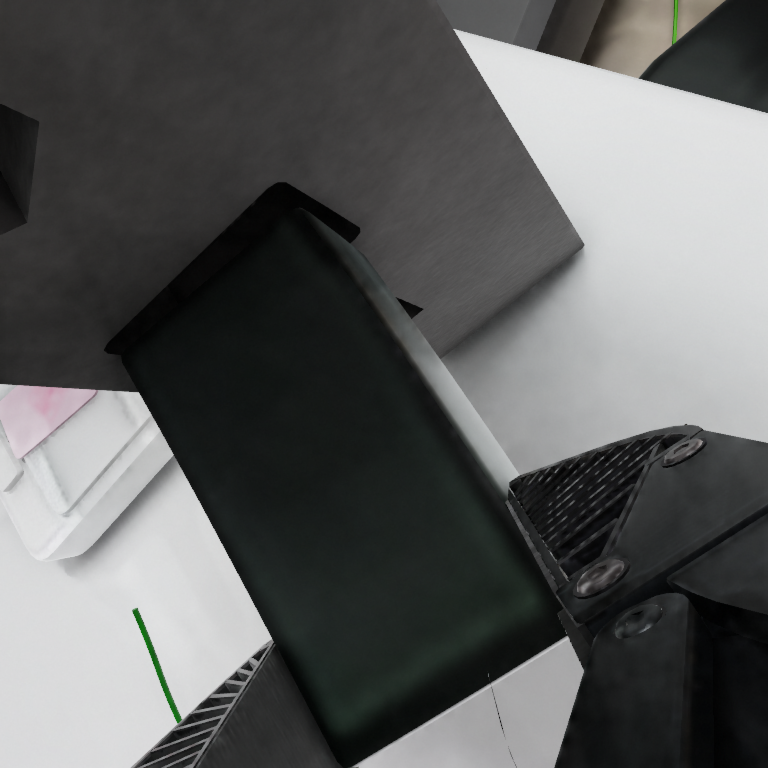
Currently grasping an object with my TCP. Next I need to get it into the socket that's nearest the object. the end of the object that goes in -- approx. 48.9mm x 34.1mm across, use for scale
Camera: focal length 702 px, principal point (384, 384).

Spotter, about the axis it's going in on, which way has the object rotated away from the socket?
Clockwise
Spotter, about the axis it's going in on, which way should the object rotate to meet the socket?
Counterclockwise
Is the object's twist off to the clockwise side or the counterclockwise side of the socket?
clockwise
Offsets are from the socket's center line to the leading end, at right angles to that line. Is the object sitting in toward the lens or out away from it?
out
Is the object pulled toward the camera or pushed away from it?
pushed
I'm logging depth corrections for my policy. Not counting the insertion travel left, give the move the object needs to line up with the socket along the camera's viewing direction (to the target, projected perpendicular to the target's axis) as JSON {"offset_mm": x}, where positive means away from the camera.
{"offset_mm": -3.0}
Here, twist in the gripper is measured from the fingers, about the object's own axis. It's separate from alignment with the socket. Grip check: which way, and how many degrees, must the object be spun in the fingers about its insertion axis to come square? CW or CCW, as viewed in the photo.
CW 8°
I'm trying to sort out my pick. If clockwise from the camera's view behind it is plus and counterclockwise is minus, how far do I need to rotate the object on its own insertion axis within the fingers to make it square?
8°
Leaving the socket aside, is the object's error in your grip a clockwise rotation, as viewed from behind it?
No
